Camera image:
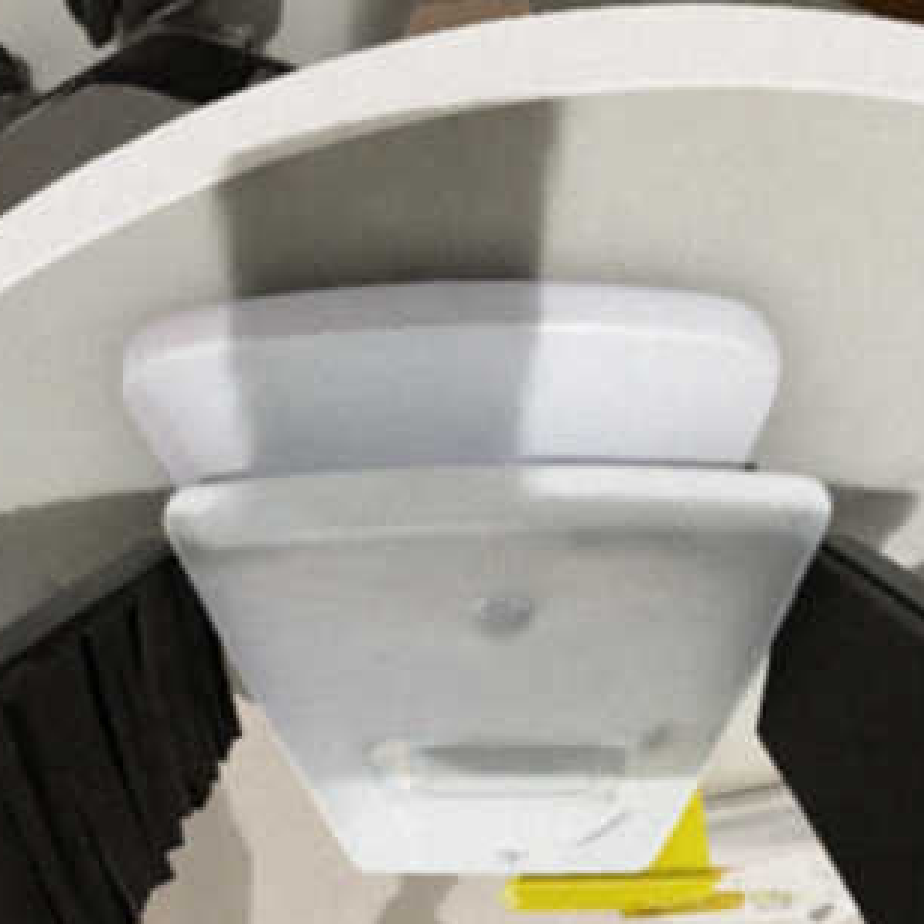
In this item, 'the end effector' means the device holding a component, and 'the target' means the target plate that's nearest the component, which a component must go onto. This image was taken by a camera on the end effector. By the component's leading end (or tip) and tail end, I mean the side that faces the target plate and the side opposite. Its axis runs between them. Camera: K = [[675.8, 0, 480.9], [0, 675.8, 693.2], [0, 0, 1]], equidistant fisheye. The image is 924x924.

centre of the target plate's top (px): (463, 619)
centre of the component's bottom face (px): (502, 741)
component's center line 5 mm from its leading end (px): (502, 768)
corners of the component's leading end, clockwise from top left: (157, 480), (840, 472), (652, 852), (351, 855)
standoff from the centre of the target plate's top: 16.7 mm
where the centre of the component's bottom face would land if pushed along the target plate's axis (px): (501, 647)
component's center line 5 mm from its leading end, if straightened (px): (502, 771)
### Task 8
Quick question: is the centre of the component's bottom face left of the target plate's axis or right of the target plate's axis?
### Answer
right
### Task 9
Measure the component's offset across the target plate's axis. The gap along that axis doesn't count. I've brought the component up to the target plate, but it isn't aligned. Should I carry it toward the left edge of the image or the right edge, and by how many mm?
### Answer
The left edge, 6.1 mm
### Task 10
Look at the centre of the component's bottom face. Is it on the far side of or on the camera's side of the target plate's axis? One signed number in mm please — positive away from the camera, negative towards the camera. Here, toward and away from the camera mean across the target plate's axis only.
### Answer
10.2
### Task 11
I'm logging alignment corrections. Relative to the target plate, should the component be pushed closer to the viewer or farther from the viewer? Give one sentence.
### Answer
It should be pushed closer to the viewer.
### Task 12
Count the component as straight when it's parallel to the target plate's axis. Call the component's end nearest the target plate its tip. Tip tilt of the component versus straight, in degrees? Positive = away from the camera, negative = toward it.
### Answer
+13°
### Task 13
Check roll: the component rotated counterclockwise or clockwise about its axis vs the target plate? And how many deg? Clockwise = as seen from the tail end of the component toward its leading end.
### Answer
0 deg
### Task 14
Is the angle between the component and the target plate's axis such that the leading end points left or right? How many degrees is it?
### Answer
0 deg
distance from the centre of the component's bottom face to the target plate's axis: 11.9 mm
